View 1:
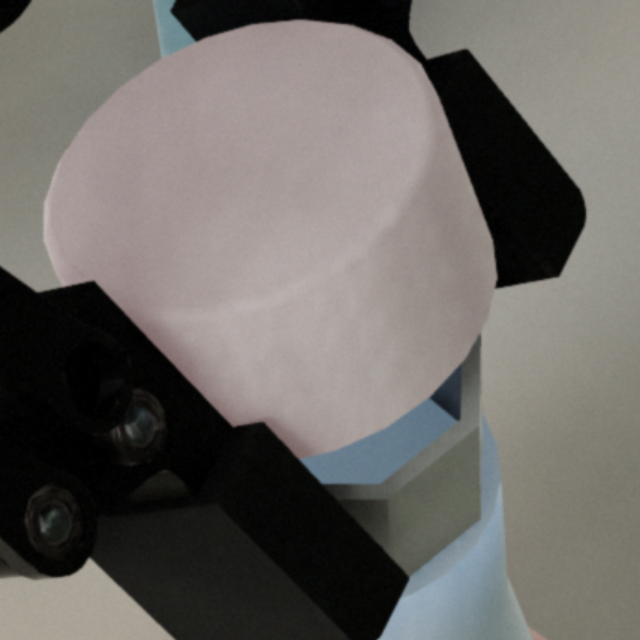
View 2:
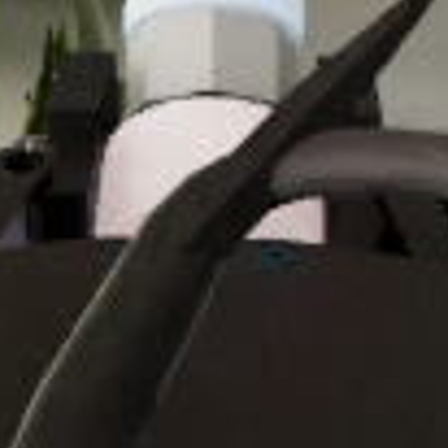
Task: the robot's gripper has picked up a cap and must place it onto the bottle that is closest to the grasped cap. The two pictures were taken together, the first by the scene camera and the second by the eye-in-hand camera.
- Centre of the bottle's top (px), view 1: (329, 375)
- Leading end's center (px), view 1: (302, 308)
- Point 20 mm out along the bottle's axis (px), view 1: (314, 207)
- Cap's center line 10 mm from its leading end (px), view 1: (261, 217)
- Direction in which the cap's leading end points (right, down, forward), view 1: [0.34, 0.59, 0.73]
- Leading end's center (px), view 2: (212, 167)
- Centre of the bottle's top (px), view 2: (211, 126)
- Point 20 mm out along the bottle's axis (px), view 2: (207, 260)
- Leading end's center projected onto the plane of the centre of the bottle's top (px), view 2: (213, 121)
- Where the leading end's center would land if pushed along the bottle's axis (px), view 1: (308, 364)
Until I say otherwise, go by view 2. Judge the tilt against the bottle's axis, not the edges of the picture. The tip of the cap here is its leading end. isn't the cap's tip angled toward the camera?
no
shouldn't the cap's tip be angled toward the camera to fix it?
yes
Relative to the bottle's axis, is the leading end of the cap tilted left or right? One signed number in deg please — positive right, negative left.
1
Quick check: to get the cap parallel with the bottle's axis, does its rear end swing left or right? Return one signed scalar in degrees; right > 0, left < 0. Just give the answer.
1
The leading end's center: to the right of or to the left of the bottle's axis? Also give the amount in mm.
0.3 mm right
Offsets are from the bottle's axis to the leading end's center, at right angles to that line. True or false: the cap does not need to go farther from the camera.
False
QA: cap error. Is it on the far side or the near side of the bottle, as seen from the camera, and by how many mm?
Near side, 2.0 mm
